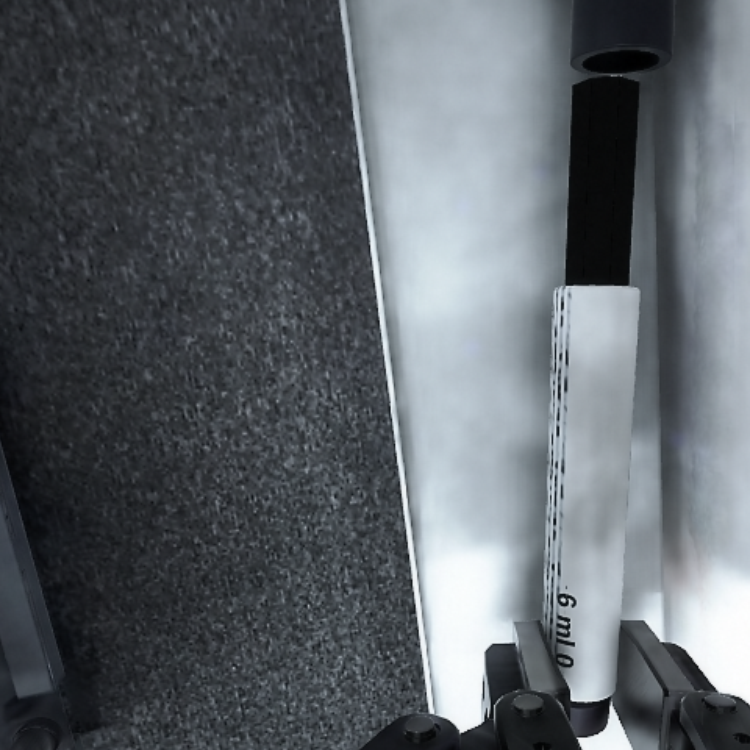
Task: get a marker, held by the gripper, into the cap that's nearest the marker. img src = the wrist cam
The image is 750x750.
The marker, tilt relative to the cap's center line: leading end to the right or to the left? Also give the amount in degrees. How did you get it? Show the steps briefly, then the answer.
Leading end at x=605, y=88
50 mm back along its center line: x=593, y=345
If it were straight, that would be at x=596, y=344
The difference has a component of 2.9 px to the left
At about 4.76 px/mm, that's 2.9 / 4.76 = 0.6 mm
Its rear end leans asin(0.6 / 50) = 1° that way, so its leading end points to the right
Final answer: right, 1°

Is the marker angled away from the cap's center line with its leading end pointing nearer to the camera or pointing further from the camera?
further

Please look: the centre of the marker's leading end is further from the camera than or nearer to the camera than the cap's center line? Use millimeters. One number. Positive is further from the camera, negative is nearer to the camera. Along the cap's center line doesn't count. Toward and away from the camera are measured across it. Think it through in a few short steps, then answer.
Leading end at x=605, y=88, cap at x=620, y=60
Gap along the axis ≈ 5.6 mm
Pushed straight in, it lands at x=607, y=57
Its miss has a component of 4.1 px nearer to the camera
Scale that way ≈ 1.53 px/mm
Offset = 4.1 / 1.53 = 2.7 mm
Final answer: -2.7

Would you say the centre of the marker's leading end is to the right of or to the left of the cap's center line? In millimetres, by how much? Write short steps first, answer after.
Leading end at x=605, y=88, cap at x=620, y=60
Gap along the axis ≈ 5.6 mm
Pushed straight in, it lands at x=607, y=57
Its miss has a component of 13.9 px to the left
Scale that way ≈ 5.18 px/mm
Offset = 13.9 / 5.18 = 2.7 mm
Final answer: left, 2.7 mm

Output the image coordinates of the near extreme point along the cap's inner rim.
x=621, y=48

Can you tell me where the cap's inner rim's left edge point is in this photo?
x=581, y=62

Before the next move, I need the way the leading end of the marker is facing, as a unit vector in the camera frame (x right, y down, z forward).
[0.02, -0.98, -0.18]

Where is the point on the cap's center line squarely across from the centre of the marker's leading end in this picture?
x=619, y=91

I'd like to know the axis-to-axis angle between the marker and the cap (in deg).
4°
